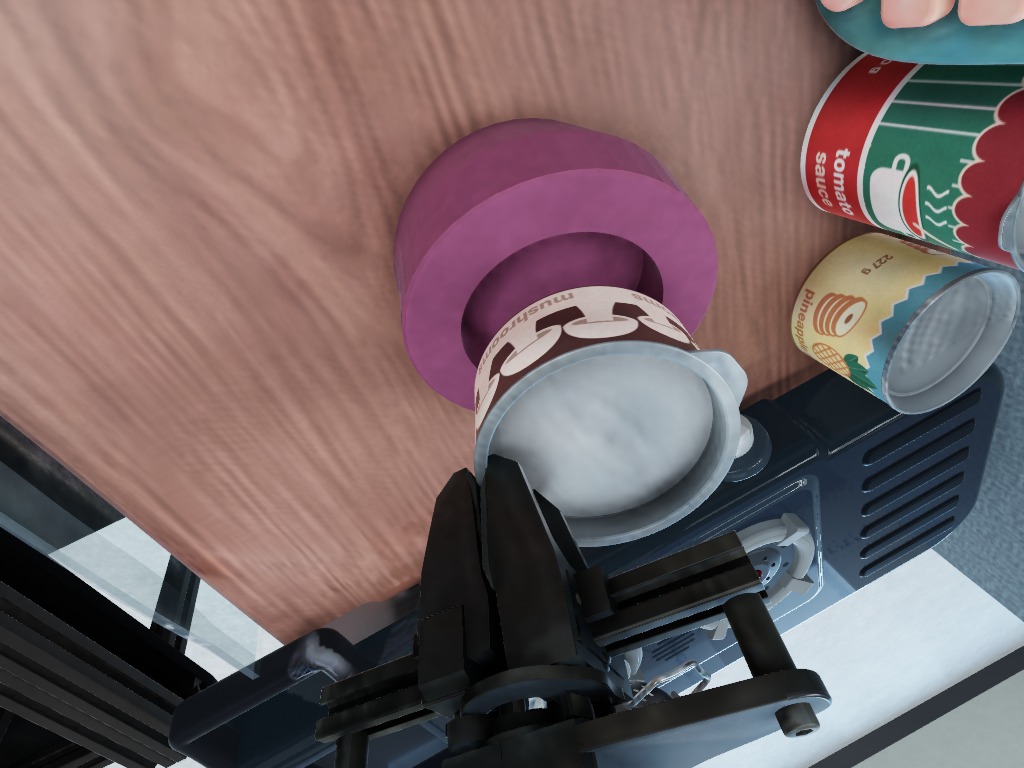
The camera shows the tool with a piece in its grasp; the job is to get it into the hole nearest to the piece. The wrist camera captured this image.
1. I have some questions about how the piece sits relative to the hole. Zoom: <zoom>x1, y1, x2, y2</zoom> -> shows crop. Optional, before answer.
<zoom>240, 210, 710, 680</zoom>
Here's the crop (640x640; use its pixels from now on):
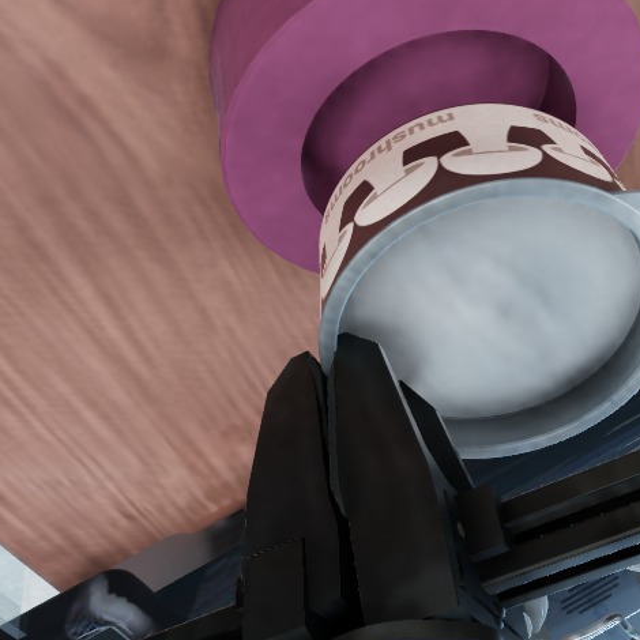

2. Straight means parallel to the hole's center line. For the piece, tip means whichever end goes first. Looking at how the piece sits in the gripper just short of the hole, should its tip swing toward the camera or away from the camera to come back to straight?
Its tip should swing 16° toward the camera.

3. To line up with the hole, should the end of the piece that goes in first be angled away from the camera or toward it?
toward

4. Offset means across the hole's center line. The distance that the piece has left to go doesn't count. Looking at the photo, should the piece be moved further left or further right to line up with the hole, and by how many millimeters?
Further right, 0.8 mm

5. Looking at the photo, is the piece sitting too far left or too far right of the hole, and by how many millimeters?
Too far left, 0.8 mm

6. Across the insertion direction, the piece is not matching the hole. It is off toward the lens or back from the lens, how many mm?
Back from the lens, 1.4 mm.

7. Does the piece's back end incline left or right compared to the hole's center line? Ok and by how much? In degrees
1° left
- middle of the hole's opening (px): [440, 152]
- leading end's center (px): [469, 240]
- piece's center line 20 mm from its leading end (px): [488, 297]
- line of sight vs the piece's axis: 36°
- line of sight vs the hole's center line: 46°
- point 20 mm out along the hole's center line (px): [462, 212]

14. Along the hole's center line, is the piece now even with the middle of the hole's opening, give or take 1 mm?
no
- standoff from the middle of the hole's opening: 27.0 mm
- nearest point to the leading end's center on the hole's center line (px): [471, 235]
